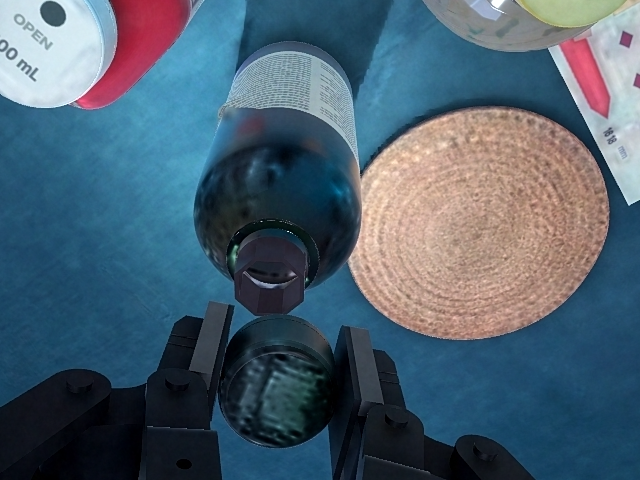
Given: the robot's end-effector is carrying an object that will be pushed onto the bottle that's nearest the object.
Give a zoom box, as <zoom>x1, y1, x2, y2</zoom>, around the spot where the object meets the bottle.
<zoom>120, 120, 480, 480</zoom>
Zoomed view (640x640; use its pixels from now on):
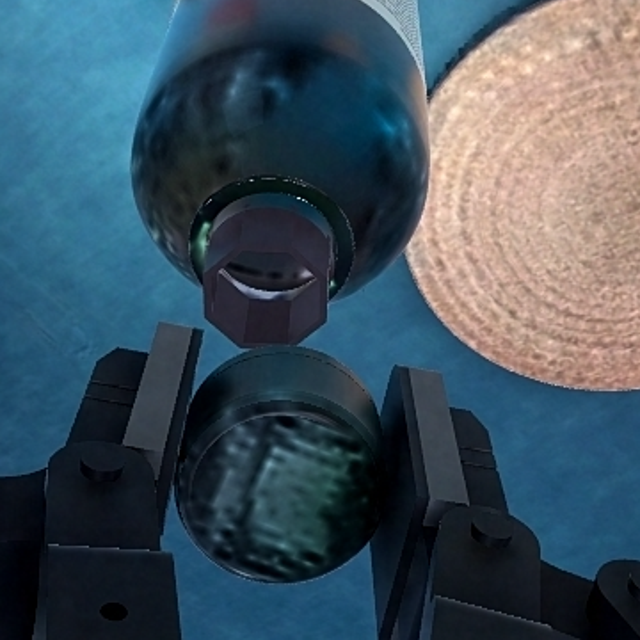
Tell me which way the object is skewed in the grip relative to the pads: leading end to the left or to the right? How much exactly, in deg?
1° right
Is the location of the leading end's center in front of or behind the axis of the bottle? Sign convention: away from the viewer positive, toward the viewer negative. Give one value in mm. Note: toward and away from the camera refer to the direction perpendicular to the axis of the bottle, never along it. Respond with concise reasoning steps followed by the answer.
Leading end at [282, 435], bottle at [265, 298]
Gap along the axis ≈ 45.2 mm
Pushed straight on, it lands at [297, 274]
Its miss has a component of 27.6 px toward the viewer
Scale that way ≈ 4.7 px/mm
Offset = 27.6 / 4.7 = 5.9 mm
=> -5.9
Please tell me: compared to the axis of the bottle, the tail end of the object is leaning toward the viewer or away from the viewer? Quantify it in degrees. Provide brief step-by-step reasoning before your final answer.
If it were straight, the object would be seen about 39° from end-on
It's seen about 26° from end-on
Its tail end leans 39 - 26 = 13° toward the viewer, so its leading end points away from the viewer
=> 13° toward
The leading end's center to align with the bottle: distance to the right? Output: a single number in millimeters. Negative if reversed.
-5.1
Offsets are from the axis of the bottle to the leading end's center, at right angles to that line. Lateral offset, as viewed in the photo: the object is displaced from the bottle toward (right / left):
Right
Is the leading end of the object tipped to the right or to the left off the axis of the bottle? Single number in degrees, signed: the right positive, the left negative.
-1
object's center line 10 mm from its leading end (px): [281, 466]
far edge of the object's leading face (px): [273, 522]
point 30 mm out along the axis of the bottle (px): [253, 400]
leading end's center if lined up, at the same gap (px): [245, 462]
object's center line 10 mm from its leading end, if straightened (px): [278, 480]
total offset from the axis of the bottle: 7.8 mm
